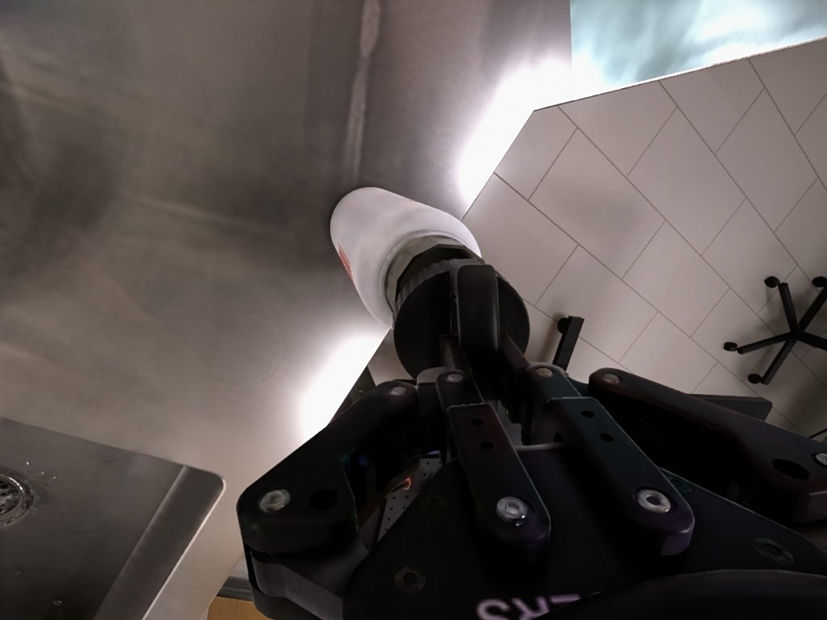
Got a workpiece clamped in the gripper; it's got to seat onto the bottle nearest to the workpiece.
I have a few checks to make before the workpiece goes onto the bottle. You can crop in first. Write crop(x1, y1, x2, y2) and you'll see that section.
crop(290, 150, 570, 430)
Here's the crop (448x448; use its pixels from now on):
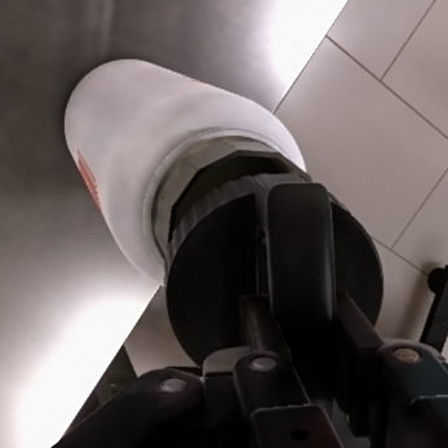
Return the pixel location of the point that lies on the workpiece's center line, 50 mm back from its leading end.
[293, 338]
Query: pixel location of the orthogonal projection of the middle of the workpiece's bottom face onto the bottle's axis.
[274, 255]
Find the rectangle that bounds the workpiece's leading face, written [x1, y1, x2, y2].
[163, 173, 365, 363]
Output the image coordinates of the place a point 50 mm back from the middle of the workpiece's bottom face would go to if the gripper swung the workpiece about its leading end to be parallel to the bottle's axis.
[335, 343]
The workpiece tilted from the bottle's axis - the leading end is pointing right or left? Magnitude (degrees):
right, 14 degrees
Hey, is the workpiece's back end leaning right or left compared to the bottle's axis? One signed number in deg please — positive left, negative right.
+14
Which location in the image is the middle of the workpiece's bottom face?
[265, 273]
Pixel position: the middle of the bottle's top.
[247, 231]
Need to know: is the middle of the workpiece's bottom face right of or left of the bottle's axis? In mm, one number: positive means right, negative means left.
-3.0
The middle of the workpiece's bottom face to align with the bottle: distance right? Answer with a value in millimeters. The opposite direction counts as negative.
+3.0
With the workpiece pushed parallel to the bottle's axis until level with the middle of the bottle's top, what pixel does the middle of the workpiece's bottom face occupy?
[239, 247]
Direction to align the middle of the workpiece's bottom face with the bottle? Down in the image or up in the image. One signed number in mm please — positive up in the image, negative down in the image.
+6.0
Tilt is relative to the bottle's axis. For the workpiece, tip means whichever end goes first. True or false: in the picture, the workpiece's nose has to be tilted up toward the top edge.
True
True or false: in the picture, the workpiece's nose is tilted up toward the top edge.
False
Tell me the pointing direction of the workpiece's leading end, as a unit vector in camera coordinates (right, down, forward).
[-0.05, -0.32, 0.95]
